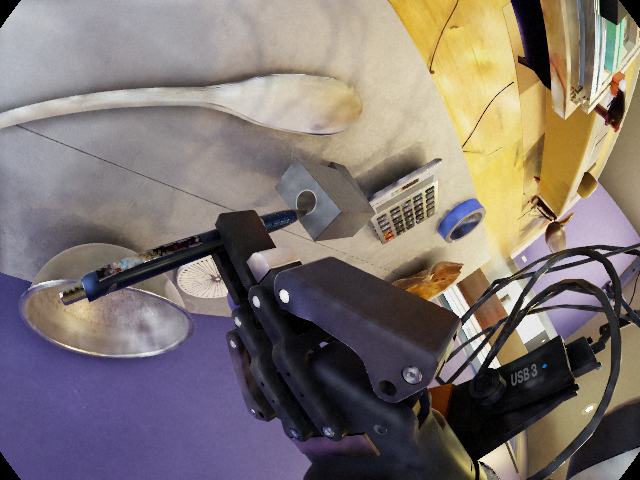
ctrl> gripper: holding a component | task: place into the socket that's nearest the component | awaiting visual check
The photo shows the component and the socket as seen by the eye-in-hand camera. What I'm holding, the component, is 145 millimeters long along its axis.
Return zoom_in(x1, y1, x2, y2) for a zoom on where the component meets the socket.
zoom_in(270, 160, 370, 260)
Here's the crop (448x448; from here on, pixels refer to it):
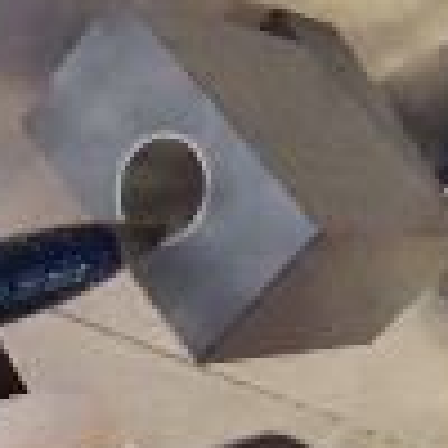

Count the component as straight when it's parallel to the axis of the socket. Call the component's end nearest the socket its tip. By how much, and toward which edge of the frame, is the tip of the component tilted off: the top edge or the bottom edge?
12.2° toward the top edge

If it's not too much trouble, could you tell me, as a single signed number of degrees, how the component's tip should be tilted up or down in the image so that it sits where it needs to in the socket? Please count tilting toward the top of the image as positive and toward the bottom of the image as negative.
-12.2°

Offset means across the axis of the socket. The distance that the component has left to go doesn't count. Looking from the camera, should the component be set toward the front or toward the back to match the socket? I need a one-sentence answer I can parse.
It should be set toward the back.

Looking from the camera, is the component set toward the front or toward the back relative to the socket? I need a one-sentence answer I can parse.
It is set toward the front.

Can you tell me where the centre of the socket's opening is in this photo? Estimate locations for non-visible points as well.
x=161, y=189

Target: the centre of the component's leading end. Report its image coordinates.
x=159, y=232

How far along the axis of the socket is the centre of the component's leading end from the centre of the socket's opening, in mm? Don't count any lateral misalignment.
8.1 mm

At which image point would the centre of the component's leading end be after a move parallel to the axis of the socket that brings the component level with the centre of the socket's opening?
x=191, y=233

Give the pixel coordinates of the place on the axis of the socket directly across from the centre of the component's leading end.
x=128, y=186
